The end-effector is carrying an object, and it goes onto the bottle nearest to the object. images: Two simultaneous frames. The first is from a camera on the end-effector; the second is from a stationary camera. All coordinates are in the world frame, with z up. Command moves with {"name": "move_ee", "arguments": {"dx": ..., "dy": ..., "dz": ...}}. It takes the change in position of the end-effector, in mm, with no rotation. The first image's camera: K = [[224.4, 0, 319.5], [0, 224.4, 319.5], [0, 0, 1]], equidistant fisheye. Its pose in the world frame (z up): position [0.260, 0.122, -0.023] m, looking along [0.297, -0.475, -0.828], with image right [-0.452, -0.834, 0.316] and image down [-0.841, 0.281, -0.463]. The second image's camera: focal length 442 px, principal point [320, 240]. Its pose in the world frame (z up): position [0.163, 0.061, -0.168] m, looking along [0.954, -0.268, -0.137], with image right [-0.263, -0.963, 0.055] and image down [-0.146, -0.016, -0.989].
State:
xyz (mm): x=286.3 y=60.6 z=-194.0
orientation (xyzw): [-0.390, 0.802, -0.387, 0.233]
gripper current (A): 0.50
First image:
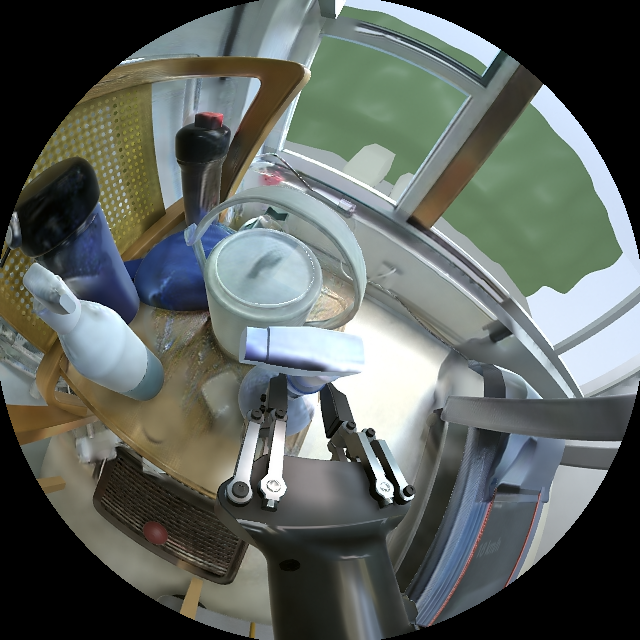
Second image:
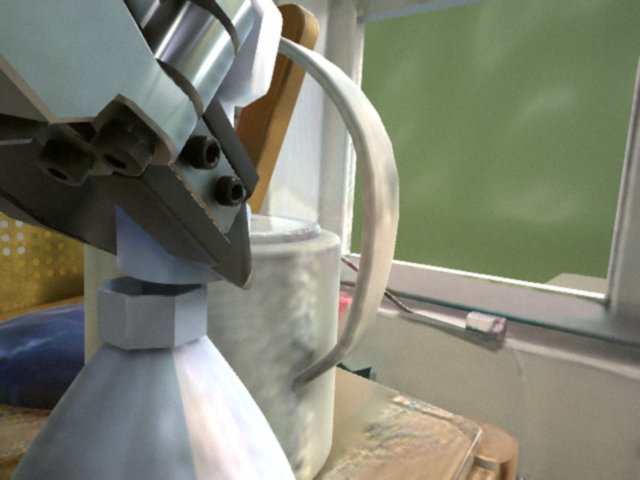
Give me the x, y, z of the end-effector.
x=286.3 y=60.6 z=-194.0
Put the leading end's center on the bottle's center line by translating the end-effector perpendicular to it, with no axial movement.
{"name": "move_ee", "arguments": {"dx": -2.2, "dy": 7.0, "dz": 0.0}}
